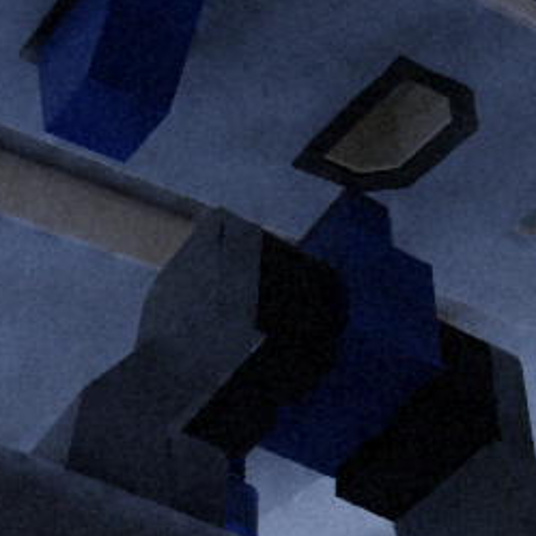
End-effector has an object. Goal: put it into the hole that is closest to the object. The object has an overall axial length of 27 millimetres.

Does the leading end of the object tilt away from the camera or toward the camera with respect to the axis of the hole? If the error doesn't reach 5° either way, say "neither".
away
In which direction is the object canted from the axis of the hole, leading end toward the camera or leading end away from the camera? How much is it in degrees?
away, 13.1°
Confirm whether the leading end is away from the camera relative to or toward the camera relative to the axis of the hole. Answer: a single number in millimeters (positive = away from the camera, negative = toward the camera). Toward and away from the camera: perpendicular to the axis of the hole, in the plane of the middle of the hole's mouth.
+8.6
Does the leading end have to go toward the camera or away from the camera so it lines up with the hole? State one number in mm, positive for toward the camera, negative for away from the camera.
+8.6
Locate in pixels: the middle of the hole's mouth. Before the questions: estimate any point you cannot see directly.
(393, 135)
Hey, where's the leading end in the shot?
(336, 242)
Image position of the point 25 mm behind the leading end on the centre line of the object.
(338, 392)
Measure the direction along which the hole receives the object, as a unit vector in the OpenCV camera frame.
[-0.06, -0.78, 0.63]
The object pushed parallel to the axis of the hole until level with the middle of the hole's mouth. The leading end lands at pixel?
(335, 180)
